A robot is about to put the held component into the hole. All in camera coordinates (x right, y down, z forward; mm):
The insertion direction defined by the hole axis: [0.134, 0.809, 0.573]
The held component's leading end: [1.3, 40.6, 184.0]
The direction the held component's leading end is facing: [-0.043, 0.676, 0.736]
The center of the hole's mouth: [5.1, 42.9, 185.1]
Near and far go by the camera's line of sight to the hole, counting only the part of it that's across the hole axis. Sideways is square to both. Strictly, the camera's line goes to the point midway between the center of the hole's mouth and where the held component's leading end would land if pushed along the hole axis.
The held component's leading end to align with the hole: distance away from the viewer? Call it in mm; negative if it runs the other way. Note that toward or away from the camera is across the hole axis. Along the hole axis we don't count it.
-1
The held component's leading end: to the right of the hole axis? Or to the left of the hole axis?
left
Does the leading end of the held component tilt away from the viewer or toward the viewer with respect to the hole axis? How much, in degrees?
away, 13 degrees
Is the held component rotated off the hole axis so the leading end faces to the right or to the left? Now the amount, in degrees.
left, 8 degrees
